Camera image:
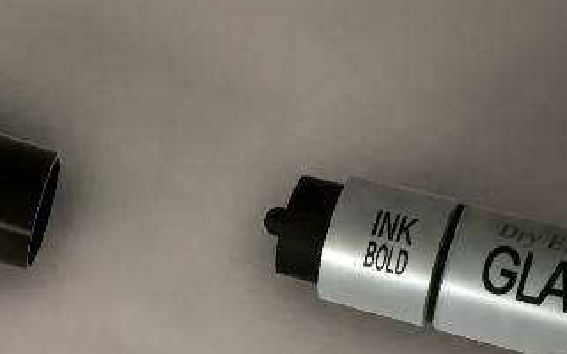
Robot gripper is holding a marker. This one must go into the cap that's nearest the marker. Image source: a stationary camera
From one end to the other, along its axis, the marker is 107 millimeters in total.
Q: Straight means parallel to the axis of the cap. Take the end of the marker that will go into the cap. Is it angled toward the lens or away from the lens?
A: Away from the lens

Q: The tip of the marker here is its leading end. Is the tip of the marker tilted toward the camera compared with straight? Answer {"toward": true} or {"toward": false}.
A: {"toward": false}

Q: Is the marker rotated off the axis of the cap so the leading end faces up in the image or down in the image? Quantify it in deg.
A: 0°
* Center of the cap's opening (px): (44, 211)
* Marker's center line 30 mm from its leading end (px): (498, 278)
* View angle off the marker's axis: 77°
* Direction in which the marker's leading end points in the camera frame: [-0.91, -0.26, 0.33]
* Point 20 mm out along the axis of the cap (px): (192, 251)
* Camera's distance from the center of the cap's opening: 18.0 cm
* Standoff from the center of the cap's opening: 27.7 mm
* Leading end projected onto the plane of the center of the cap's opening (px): (57, 162)
